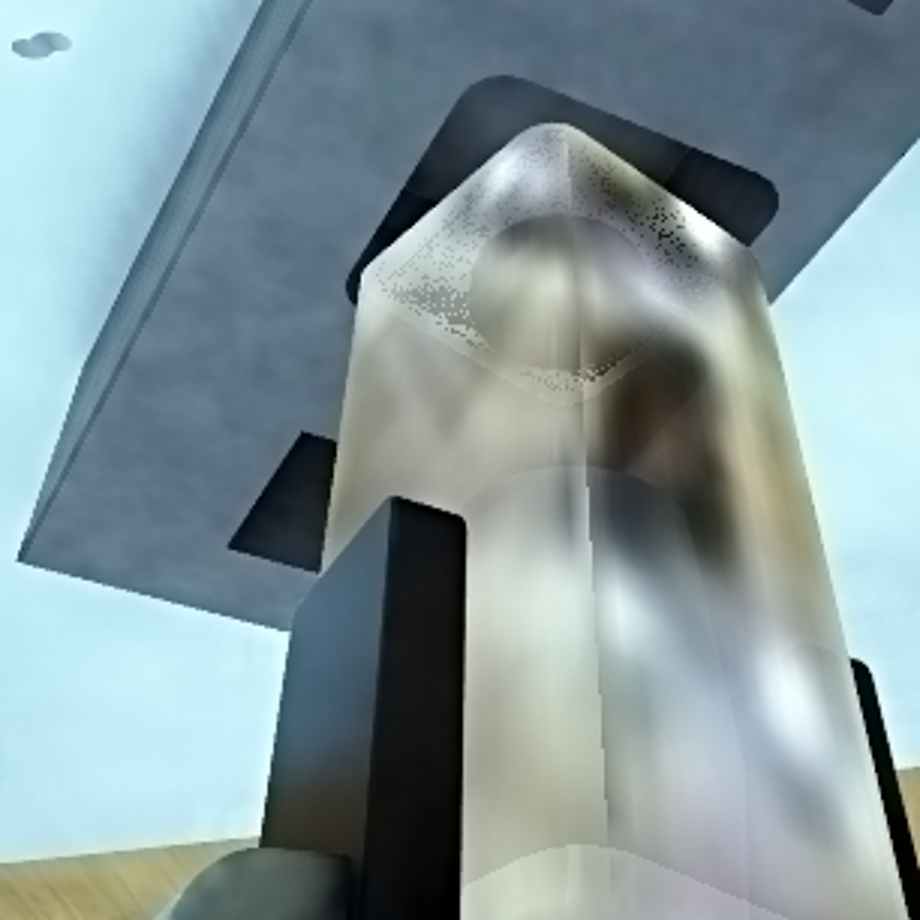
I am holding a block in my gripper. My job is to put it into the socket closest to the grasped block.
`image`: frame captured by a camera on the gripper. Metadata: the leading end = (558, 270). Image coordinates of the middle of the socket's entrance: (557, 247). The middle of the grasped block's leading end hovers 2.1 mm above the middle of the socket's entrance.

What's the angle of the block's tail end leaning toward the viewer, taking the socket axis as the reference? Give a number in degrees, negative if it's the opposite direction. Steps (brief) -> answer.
If it were straight, the block would be seen about 46° from end-on
It's seen about 47° from end-on
Its tail end leans 47 - 46 = 1° away from the viewer, so its leading end points toward the viewer
So: -1
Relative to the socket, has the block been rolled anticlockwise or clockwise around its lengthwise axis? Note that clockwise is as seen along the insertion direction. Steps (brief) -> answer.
Across its leading end, its midline runs from (441, 195) to (665, 339)
Matched to the socket, that would run from (420, 219) to (688, 319)
So it's rolled about 14° clockwise
So: Clockwise
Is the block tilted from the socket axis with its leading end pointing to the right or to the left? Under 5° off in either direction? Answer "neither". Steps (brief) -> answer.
Leading end at (558, 270)
50 mm back along its center line: (576, 684)
If it were straight, that would be at (589, 679)
The difference has a component of 13.5 px to the left
At about 11.05 px/mm, that's 13.5 / 11.05 = 1.2 mm
Its tail end leans asin(1.2 / 50) = 1° that way, so its leading end points to the right
So: neither
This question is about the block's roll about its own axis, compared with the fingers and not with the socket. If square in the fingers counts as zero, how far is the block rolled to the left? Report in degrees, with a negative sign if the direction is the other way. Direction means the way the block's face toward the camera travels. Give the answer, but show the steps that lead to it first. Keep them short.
Across its leading end, its midline runs from (441, 195) to (665, 339)
Square in the fingers, that would run from (423, 215) to (685, 322)
So it's rolled about 12° to the right
So: -12
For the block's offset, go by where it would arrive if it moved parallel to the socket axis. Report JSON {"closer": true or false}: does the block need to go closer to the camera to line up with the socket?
{"closer": true}
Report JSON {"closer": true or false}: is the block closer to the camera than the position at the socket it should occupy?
{"closer": false}
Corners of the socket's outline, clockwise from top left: (481, 61), (797, 189), (619, 400), (331, 302)
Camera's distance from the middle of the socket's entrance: 15.7 cm
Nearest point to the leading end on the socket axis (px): (558, 260)
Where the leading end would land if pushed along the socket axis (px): (557, 258)
